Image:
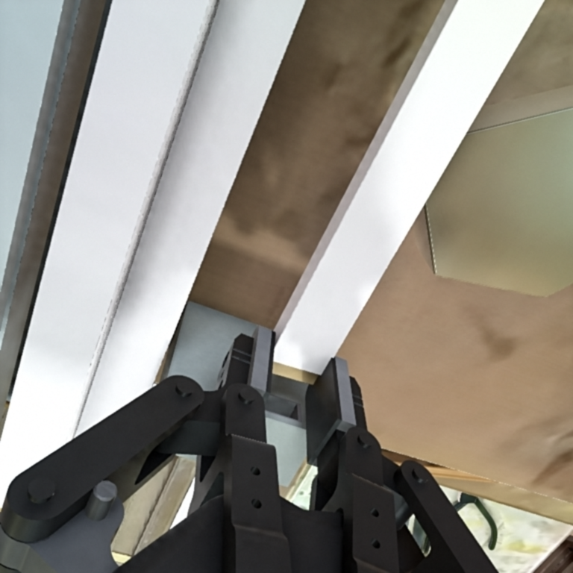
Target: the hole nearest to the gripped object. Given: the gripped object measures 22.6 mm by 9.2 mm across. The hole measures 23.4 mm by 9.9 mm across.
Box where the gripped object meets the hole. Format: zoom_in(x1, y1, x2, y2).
zoom_in(170, 200, 430, 460)
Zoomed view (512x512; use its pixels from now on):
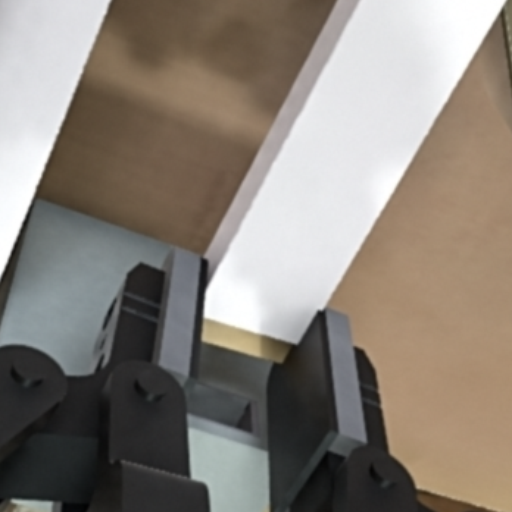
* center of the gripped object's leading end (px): (230, 342)
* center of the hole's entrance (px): (198, 400)
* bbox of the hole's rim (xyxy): [142, 366, 252, 433]
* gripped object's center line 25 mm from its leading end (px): (287, 239)
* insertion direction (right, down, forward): [-0.40, 0.82, 0.41]
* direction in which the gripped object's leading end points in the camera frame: [-0.42, 0.82, 0.39]
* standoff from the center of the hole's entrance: 16.5 mm
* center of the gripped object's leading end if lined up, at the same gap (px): (231, 337)
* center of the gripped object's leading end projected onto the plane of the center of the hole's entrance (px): (197, 404)
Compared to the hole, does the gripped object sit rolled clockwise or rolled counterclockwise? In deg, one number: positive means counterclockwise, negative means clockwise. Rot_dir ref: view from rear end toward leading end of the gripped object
6
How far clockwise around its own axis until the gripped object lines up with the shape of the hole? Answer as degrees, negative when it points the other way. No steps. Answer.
6
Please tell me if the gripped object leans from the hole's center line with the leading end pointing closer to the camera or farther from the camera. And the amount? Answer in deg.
2° closer
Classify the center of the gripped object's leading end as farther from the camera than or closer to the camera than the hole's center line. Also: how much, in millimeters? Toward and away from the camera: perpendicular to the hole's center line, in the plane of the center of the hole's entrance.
1.6 mm closer
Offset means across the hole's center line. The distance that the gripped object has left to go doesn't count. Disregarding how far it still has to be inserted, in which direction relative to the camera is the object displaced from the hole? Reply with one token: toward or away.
toward
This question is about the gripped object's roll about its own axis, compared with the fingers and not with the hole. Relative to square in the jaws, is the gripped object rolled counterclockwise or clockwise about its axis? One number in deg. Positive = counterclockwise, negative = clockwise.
8
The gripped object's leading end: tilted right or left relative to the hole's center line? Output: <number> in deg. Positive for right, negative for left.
-1
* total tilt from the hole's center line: 2°
